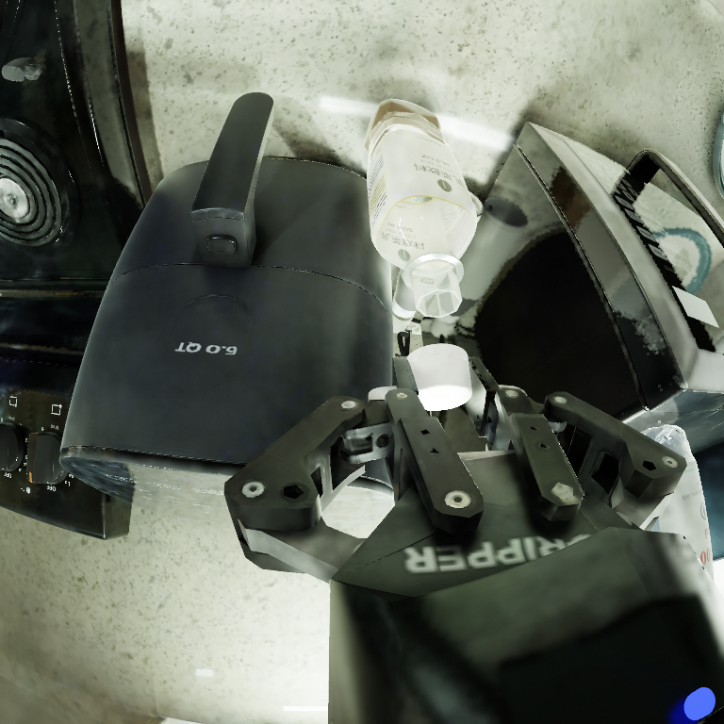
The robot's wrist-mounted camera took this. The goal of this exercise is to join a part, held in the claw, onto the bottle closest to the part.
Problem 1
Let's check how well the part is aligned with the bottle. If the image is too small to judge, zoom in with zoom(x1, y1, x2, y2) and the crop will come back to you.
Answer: zoom(340, 260, 500, 420)
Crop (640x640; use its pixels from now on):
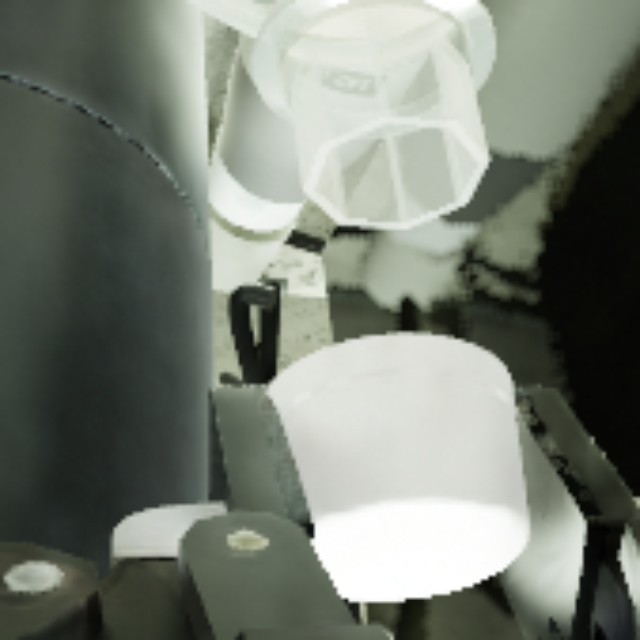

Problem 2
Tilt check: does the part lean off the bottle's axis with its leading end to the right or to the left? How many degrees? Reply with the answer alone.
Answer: 1.2 degrees right

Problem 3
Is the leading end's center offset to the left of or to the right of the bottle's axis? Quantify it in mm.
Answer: 5.2 mm left

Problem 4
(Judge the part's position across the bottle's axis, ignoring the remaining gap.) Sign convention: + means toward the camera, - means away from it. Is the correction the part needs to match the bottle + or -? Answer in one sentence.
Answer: The correction is +.

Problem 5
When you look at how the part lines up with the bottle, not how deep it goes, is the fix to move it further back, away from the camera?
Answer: No
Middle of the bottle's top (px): [396, 175]
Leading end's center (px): [387, 399]
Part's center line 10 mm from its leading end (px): [395, 476]
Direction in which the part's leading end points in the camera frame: [0.01, -0.87, 0.50]
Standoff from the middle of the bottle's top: 30.8 mm
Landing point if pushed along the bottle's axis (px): [356, 189]
